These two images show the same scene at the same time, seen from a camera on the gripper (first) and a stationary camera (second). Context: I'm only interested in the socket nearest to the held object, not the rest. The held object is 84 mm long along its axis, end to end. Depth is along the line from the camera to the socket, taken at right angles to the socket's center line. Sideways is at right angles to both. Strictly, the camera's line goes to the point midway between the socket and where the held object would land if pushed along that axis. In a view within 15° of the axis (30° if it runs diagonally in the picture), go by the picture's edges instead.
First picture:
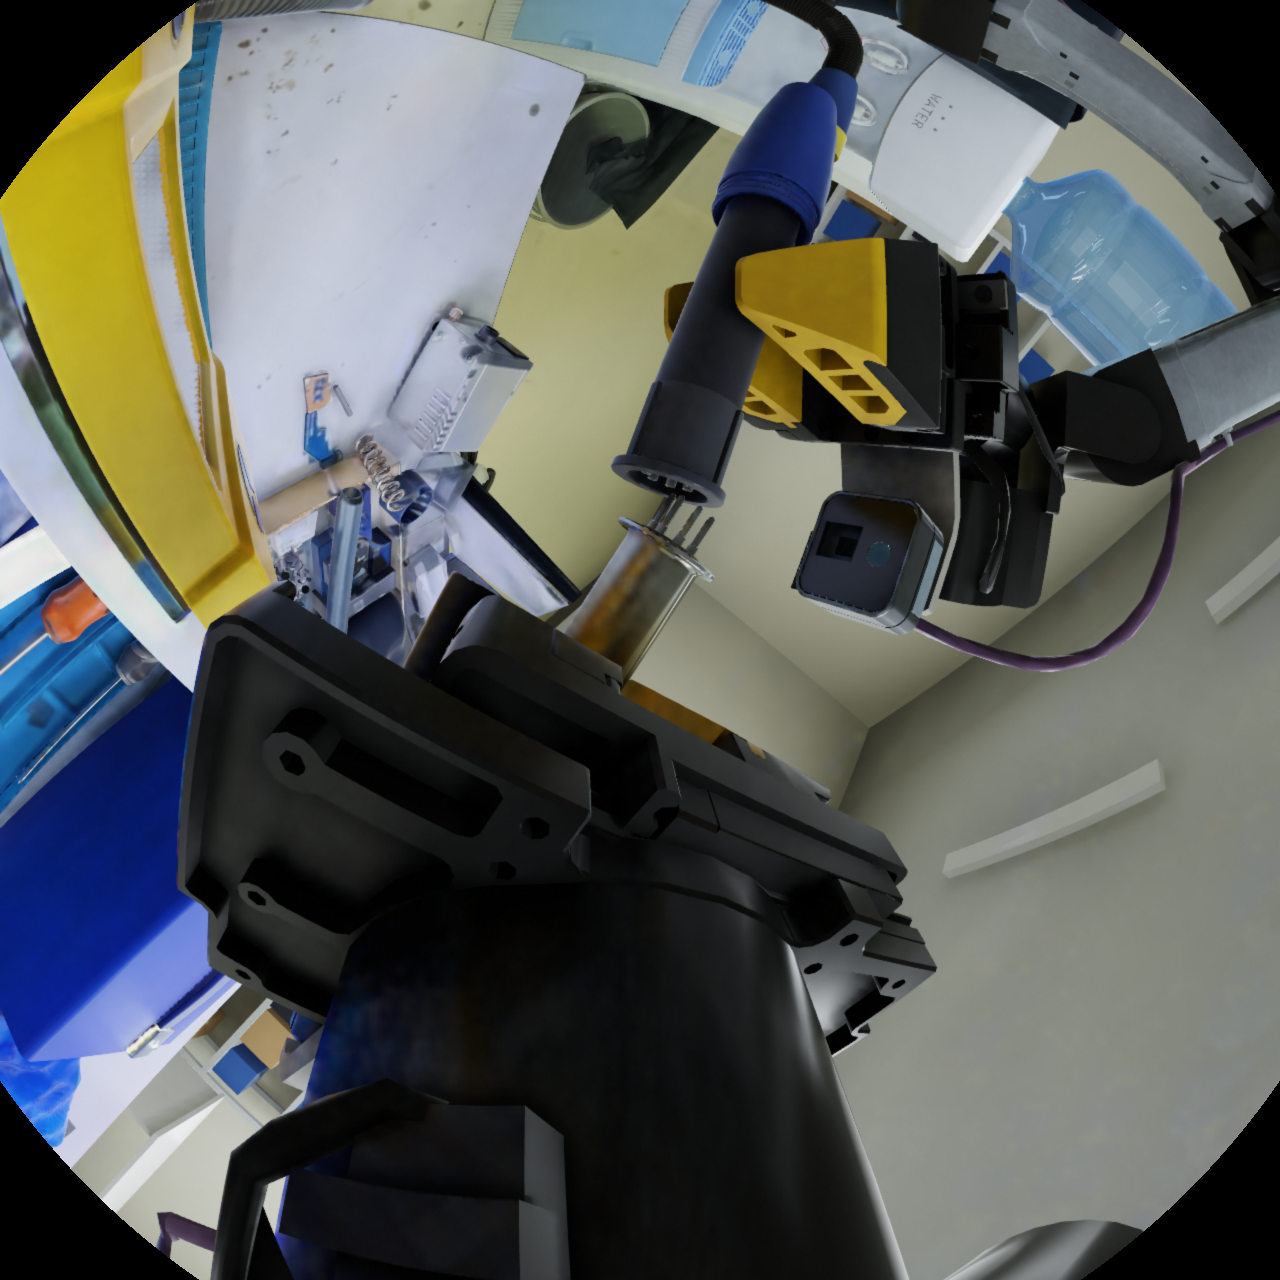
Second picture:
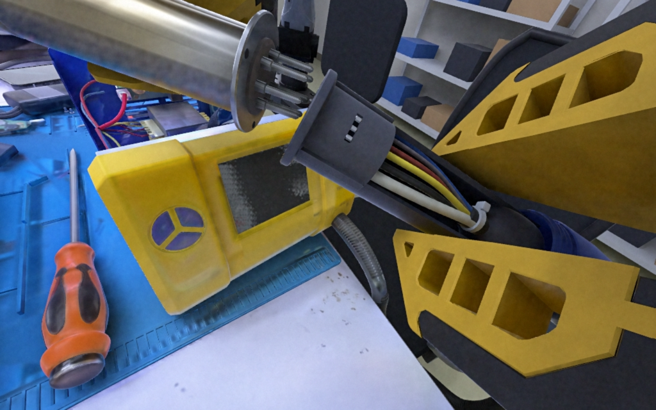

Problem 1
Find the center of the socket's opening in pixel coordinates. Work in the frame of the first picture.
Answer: (666, 486)
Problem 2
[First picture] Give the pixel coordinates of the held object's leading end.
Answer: (694, 506)
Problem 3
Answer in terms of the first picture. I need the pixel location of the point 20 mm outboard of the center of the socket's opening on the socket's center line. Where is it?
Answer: (640, 561)
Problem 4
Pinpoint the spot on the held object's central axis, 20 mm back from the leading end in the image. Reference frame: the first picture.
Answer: (651, 571)
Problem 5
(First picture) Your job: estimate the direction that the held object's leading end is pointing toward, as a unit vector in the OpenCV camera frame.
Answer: [0.55, -0.83, -0.08]
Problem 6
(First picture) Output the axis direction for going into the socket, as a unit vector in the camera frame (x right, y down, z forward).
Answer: [0.33, -0.94, -0.09]
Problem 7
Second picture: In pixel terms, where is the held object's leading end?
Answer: (306, 95)
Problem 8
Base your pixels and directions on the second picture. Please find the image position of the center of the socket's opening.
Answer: (303, 117)
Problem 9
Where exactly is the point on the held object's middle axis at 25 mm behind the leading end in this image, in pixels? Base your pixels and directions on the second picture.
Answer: (213, 61)
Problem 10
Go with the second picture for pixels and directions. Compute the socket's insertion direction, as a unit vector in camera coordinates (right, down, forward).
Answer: [0.86, 0.45, 0.24]
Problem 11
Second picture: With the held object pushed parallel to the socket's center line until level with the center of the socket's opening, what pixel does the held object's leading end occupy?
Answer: (313, 99)
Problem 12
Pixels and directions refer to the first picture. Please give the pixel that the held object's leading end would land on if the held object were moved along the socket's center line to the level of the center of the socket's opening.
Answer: (696, 499)
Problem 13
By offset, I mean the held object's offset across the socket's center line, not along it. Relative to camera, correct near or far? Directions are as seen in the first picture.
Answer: Near
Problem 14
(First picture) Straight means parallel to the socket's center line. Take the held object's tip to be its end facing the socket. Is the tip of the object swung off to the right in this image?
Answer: Yes.
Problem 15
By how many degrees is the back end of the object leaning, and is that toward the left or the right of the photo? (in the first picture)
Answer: 13.9°, toward the left.
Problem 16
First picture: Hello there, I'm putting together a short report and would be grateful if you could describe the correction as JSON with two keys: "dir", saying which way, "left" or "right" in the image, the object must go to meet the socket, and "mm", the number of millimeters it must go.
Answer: {"dir": "left", "mm": 8.2}
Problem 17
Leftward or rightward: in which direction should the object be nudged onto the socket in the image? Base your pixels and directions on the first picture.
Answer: Leftward
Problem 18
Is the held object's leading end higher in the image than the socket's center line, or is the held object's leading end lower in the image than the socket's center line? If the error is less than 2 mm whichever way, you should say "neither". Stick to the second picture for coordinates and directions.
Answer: higher
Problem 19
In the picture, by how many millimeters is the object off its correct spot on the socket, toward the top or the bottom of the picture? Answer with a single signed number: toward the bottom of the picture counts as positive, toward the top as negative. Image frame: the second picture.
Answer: -5.5 mm
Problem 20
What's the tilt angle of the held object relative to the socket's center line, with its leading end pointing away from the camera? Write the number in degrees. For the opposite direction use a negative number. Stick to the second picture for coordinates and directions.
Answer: -7.4
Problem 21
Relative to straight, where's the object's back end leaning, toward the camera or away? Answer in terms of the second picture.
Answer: It's leaning away from the camera.
